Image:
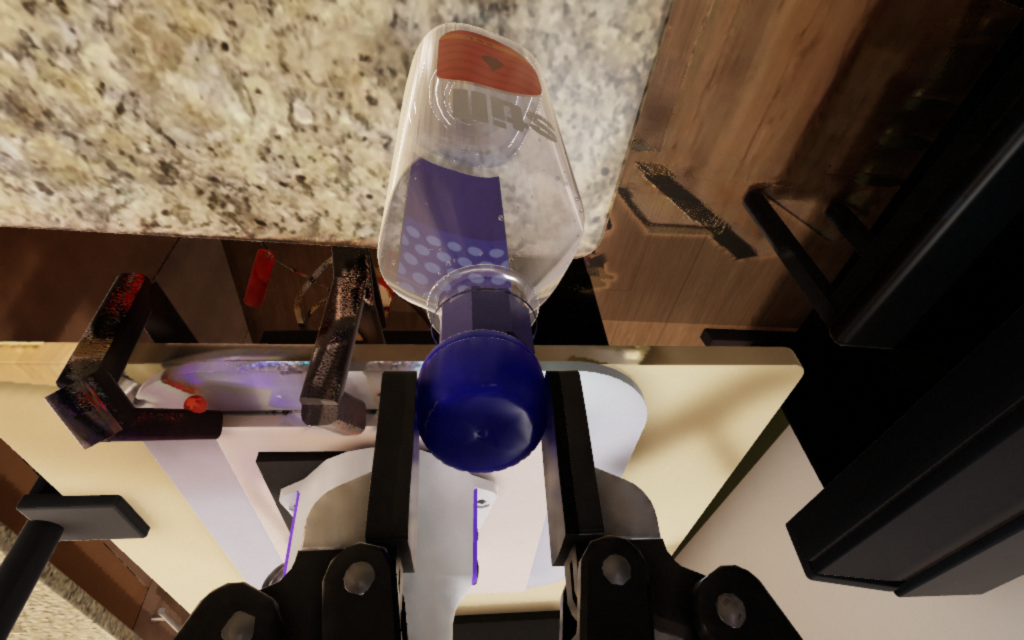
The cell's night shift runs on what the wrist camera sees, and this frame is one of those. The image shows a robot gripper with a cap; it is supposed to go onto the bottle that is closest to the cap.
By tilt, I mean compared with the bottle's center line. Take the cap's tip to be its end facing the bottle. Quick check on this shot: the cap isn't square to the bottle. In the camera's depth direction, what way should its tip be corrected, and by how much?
Toward the camera, 14°
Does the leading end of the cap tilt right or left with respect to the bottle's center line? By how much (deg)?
1° left
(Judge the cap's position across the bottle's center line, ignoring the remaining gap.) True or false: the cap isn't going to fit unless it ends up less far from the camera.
False
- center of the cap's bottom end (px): [480, 378]
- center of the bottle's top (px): [486, 362]
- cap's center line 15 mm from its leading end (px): [482, 417]
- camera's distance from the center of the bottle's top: 14.4 cm
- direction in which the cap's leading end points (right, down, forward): [-0.09, -0.51, 0.86]
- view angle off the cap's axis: 37°
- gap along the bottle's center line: 7.0 mm
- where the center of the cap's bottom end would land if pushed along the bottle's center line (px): [479, 357]
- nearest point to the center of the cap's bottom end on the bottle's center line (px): [487, 383]
